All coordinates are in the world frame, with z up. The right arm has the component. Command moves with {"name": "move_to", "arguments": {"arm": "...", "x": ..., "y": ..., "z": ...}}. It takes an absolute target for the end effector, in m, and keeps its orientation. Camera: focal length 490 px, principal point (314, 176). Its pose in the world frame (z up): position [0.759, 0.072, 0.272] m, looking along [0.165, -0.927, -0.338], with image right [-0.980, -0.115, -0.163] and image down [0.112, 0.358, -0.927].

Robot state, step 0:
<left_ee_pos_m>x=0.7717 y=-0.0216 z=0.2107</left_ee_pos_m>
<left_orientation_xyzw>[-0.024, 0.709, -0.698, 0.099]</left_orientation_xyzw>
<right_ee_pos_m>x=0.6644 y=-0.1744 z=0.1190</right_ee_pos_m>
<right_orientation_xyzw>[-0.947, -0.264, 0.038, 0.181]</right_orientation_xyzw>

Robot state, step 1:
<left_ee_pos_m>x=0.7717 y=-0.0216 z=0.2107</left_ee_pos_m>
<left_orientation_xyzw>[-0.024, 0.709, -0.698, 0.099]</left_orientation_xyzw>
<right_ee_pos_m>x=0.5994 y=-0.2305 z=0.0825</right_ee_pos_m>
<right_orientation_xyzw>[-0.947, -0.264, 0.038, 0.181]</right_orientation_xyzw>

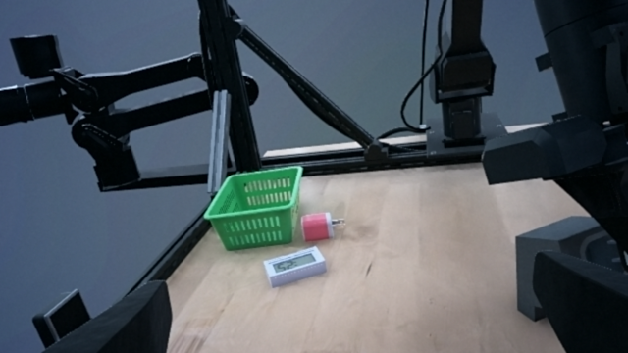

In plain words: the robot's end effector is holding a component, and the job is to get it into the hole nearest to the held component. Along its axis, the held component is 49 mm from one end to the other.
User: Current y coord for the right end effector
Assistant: -0.2305
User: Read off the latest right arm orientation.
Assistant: [-0.947, -0.264, 0.038, 0.181]
